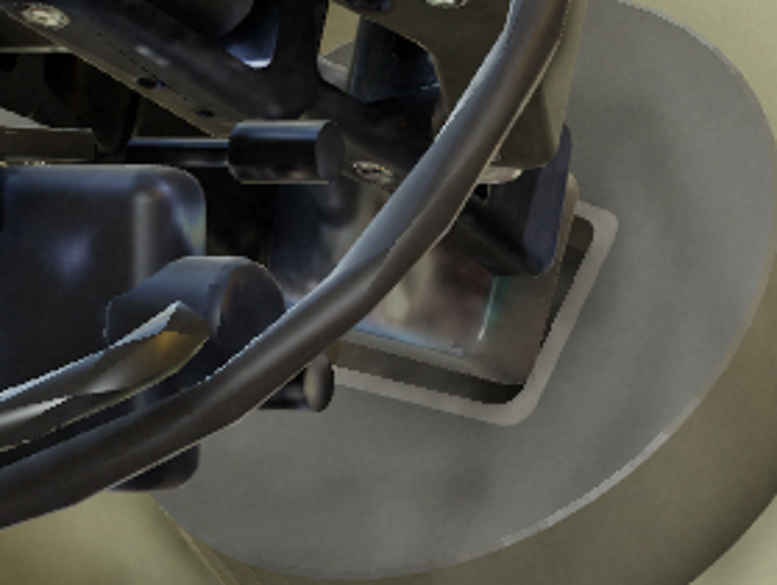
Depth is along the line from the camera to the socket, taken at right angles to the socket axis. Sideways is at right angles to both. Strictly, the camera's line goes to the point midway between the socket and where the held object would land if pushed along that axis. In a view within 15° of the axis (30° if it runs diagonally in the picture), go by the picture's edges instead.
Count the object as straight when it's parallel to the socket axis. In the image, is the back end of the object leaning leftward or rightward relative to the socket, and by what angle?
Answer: Leftward, 12.1°
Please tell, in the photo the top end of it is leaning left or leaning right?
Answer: left
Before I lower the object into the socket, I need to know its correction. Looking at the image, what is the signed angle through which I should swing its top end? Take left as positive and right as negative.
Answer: -12.1°
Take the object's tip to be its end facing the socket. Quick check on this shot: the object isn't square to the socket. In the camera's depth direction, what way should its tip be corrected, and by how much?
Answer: Toward the camera, 15.1°
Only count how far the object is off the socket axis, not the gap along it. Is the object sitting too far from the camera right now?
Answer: No
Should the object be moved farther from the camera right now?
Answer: Yes
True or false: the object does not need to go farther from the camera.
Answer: False
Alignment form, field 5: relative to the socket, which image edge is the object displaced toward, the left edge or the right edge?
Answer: Right edge
